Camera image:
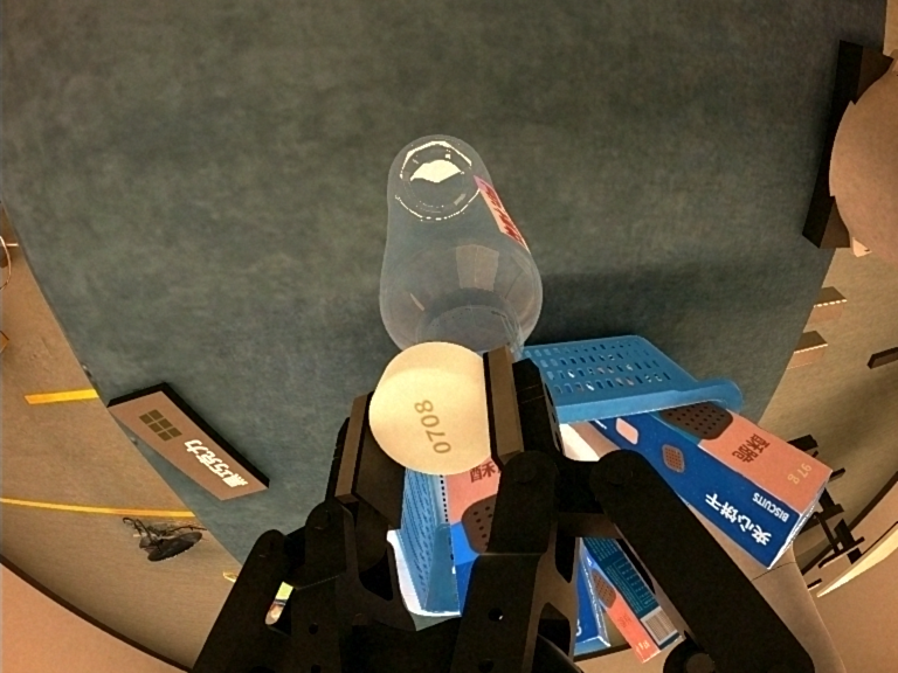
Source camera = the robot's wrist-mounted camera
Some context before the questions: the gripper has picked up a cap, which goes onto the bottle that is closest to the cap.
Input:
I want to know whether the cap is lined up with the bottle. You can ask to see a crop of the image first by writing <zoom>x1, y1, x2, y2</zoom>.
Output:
<zoom>340, 200, 620, 480</zoom>
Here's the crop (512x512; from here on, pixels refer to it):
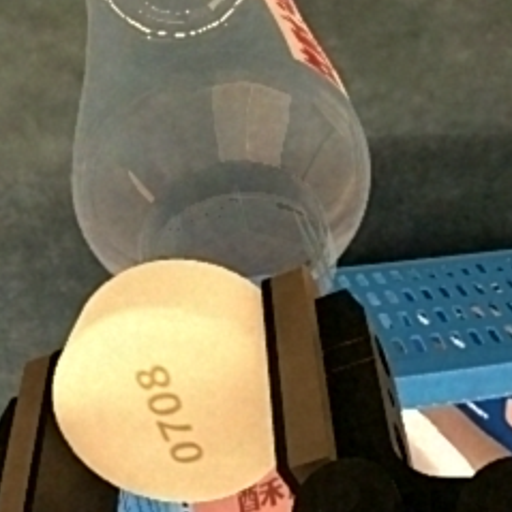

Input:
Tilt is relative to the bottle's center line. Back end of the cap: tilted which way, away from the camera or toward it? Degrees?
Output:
Toward the camera, 14°

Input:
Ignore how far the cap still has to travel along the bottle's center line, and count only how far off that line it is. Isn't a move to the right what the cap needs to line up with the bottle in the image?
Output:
Yes

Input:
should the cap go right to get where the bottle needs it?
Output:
yes

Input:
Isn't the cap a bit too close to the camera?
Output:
No

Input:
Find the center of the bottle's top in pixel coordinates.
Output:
x=246, y=303

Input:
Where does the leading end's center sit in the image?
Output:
x=185, y=355

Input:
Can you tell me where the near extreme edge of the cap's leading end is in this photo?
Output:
x=173, y=256

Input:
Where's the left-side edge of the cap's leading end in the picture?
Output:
x=79, y=360

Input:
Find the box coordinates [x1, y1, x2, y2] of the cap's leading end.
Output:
[77, 256, 296, 442]

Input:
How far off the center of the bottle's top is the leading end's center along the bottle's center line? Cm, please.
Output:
0.7 cm

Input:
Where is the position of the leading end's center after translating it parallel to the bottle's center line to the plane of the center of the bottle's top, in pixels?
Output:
x=181, y=324

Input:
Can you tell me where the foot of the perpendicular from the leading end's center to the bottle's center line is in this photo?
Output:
x=252, y=334

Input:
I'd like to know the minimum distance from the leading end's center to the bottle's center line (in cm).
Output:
1.1 cm
